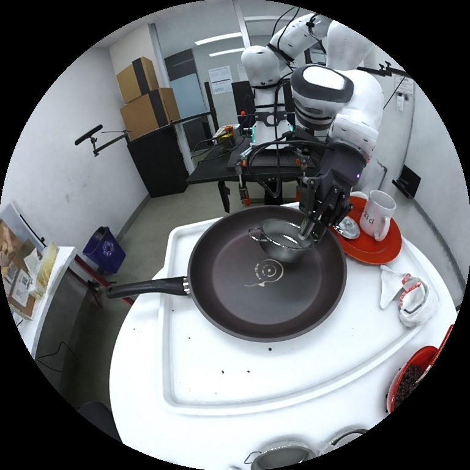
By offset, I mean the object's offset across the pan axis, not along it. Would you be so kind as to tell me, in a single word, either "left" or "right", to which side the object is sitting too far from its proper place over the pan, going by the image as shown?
right

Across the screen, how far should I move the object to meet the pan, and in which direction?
27 mm to the left

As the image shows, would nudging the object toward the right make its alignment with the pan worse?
Yes

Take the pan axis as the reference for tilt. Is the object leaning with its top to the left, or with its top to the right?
Top to the right

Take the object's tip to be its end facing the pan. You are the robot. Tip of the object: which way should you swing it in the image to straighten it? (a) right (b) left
a

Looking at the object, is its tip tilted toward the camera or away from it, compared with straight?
toward

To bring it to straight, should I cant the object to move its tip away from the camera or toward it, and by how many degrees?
Tip away from the camera, 18.1°
